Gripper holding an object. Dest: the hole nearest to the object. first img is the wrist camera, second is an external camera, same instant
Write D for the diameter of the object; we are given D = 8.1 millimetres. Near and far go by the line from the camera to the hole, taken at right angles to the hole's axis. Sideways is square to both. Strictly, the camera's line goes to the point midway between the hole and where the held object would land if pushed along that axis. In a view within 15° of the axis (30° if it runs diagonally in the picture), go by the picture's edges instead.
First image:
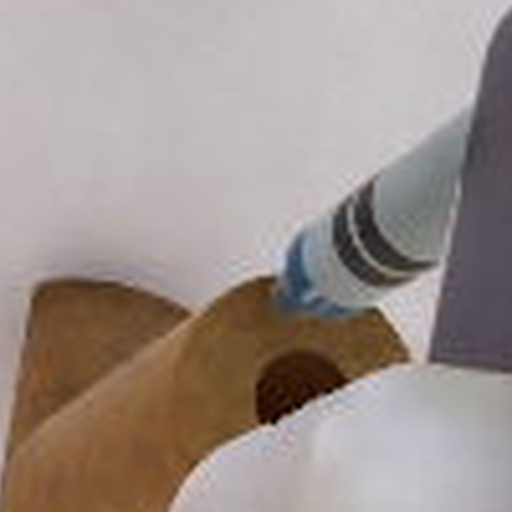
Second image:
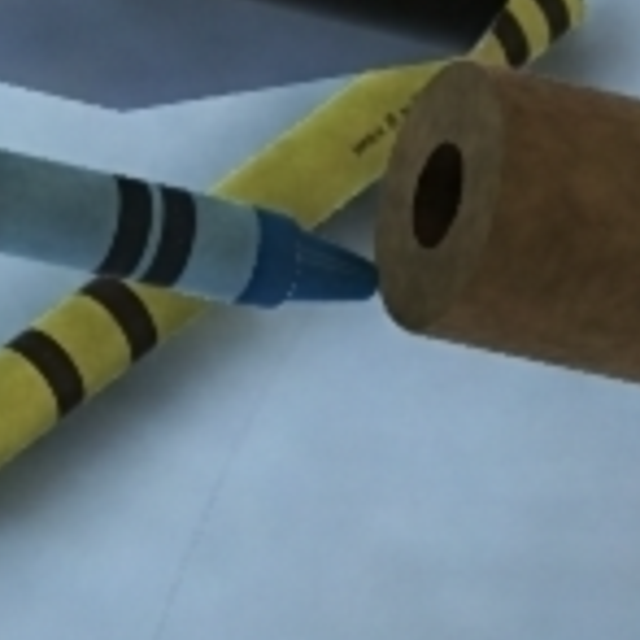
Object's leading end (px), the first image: (286, 301)
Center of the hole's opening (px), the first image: (304, 401)
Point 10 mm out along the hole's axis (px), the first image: (356, 373)
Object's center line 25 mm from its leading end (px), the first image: (424, 207)
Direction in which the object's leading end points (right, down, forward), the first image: [-0.55, 0.36, 0.76]
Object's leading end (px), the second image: (377, 283)
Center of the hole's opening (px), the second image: (437, 195)
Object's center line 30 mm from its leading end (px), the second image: (37, 209)
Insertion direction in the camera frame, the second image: [0.90, 0.20, 0.39]
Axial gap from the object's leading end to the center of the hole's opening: 2.8 mm
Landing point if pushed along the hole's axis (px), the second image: (407, 290)
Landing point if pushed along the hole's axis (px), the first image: (273, 310)
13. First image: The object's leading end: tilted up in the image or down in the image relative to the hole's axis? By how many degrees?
0°
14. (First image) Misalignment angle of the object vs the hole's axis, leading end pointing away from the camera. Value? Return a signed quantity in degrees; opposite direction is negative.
0
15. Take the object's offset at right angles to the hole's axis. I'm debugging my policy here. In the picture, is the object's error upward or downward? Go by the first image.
Upward
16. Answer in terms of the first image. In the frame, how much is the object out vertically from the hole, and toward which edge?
7.9 mm, toward the top edge
